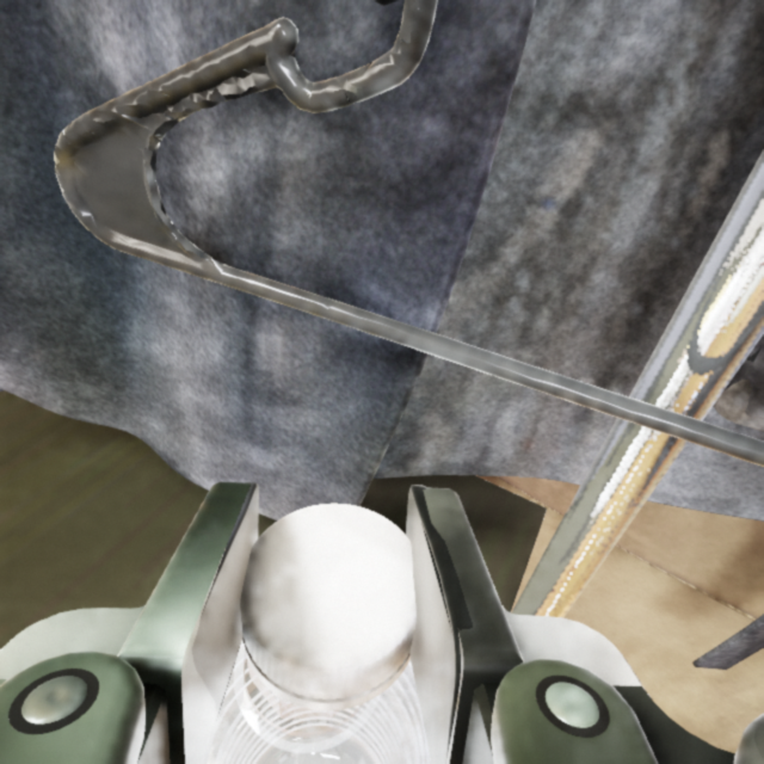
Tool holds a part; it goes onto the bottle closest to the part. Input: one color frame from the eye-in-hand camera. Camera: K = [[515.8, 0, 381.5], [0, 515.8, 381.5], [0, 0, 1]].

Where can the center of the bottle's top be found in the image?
[311, 635]

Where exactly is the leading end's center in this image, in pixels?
[331, 614]

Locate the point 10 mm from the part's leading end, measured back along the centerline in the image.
[333, 579]

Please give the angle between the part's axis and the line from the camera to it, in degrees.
29

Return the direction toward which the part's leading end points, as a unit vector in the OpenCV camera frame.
[-0.08, 0.80, 0.59]

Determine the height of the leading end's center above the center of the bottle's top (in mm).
12.9

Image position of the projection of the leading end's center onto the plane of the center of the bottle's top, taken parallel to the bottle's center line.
[330, 647]

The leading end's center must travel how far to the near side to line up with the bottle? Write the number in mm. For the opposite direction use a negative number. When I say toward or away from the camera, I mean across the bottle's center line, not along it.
-2.1

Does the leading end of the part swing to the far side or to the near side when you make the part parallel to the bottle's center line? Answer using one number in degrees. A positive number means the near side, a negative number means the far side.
-5

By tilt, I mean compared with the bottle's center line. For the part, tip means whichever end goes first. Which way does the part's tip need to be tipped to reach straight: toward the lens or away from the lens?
Away from the lens, by 5°.

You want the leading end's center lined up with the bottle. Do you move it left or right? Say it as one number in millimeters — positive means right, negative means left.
-3.5

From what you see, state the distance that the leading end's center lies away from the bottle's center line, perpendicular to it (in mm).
4.1
